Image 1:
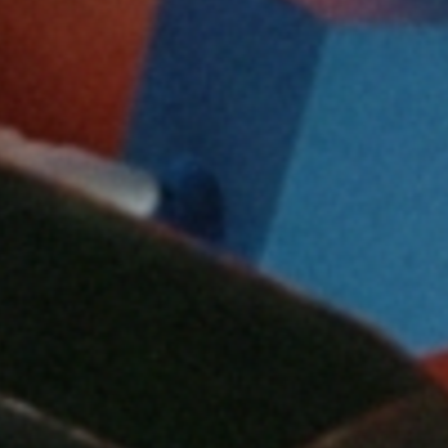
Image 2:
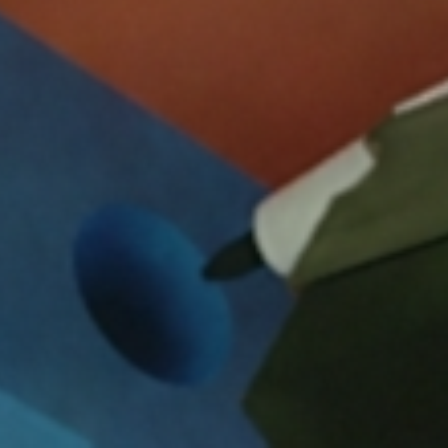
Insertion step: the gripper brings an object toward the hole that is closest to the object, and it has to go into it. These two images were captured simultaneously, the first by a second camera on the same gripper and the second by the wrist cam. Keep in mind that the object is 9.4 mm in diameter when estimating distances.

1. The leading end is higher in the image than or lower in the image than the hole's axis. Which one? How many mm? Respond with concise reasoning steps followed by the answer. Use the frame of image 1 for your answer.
Leading end at (173, 195), hole at (190, 211)
Gap along the axis ≈ 2.2 mm
Pushed straight in, it lands at (190, 194)
Its miss has a component of 17.1 px toward the top of the picture
Scale that way ≈ 9.17 px/mm
Offset = 17.1 / 9.17 = 1.9 mm
So: higher, 1.9 mm
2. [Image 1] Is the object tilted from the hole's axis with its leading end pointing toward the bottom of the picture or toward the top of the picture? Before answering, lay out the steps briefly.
Leading end at (173, 195)
10 mm back along its center line: (107, 189)
If it were straight, that would be at (97, 203)
The difference has a component of 13.1 px toward the top of the picture
At about 9.7 px/mm, that's 13.1 / 9.7 = 1.4 mm
Its back end leans asin(1.4 / 10) = 8° that way, so its leading end points toward the bottom of the picture
So: down
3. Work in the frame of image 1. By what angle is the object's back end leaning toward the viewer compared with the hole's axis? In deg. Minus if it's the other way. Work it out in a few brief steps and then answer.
Leading end at (173, 195)
10 mm back along its center line: (107, 189)
If it were straight, that would be at (97, 203)
The difference has a component of 9.7 px toward the viewer
At about 5.49 px/mm, that's 9.7 / 5.49 = 1.8 mm
Its back end leans asin(1.8 / 10) = 10° that way, so its leading end points away from the viewer
So: +10
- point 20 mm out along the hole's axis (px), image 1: (34, 228)
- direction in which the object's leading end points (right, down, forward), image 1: [0.71, 0.04, 0.70]
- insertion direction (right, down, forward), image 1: [0.82, -0.10, 0.57]
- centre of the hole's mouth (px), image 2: (154, 293)
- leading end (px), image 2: (205, 274)
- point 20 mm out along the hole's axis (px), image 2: (402, 84)
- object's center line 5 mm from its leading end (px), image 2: (277, 238)
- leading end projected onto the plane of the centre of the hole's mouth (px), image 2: (177, 297)
